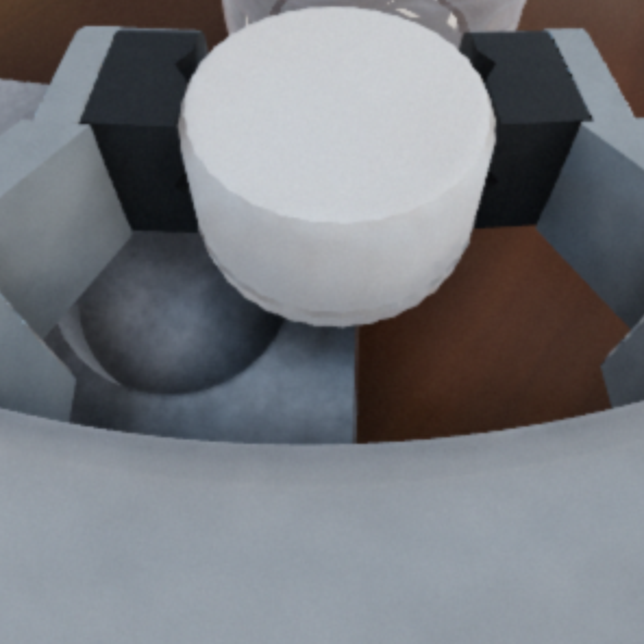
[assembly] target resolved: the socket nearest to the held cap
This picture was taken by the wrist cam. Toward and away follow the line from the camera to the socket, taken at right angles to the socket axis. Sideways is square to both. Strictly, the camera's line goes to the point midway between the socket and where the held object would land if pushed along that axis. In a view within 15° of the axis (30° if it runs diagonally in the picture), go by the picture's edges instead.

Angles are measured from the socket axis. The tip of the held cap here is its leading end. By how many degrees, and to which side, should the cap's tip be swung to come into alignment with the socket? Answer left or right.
3 degrees, right
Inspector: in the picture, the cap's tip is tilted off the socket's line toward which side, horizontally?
Left
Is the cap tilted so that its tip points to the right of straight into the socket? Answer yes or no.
no
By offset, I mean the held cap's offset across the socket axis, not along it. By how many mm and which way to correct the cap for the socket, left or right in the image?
22.1 mm left
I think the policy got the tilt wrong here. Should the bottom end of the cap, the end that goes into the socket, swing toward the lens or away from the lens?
away
